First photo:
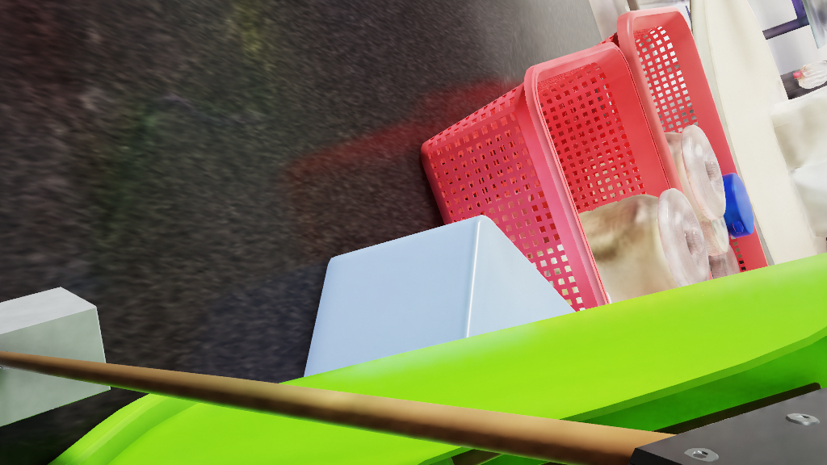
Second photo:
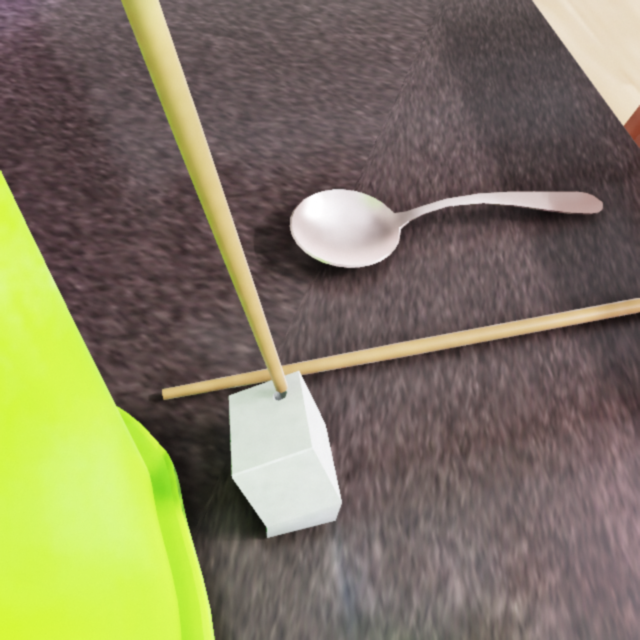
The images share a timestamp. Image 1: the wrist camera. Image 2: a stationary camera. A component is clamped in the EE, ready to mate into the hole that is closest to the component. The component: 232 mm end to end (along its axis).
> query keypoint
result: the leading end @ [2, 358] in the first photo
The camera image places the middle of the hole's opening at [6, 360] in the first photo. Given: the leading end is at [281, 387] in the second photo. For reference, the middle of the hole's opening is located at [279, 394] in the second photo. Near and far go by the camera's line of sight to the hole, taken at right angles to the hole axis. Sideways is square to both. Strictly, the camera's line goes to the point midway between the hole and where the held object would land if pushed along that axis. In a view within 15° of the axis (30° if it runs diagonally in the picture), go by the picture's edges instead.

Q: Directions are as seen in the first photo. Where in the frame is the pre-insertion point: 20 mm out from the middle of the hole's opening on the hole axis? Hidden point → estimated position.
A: [28, 378]
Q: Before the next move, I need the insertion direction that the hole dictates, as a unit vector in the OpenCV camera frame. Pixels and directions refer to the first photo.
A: [-0.65, -0.15, 0.75]
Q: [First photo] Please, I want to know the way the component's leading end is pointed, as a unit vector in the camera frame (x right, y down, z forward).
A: [-0.77, 0.02, 0.64]
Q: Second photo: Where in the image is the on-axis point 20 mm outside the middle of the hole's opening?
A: [258, 355]
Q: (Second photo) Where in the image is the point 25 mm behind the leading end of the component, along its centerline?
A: [265, 344]
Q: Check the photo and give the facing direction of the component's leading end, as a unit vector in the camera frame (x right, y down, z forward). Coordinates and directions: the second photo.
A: [0.16, 0.64, 0.75]
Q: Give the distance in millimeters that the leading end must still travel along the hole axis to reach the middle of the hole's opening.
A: 2 mm
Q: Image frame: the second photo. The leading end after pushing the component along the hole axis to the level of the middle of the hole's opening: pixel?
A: [283, 390]
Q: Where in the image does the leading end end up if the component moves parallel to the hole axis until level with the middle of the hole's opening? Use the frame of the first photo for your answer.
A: [0, 356]
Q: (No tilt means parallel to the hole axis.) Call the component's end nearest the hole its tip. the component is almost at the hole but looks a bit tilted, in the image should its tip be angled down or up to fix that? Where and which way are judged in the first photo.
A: its tip should be angled up.
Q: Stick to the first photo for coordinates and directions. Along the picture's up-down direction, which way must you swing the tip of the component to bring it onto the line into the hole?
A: Upward
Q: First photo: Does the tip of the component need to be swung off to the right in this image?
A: Yes.
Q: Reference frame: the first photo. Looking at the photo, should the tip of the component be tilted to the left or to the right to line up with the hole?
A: To the right.
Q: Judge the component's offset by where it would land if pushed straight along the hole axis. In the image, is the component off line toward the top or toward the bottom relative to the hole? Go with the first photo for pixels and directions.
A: Toward the top
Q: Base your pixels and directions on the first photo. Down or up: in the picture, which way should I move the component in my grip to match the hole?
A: down
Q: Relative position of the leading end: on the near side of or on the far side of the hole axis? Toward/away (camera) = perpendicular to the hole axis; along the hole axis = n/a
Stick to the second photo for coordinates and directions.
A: far side
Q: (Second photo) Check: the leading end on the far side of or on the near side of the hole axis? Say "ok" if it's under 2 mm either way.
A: ok
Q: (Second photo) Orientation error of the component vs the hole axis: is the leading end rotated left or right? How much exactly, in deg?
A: left, 5 degrees
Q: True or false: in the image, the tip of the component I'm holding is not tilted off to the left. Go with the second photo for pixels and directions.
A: False
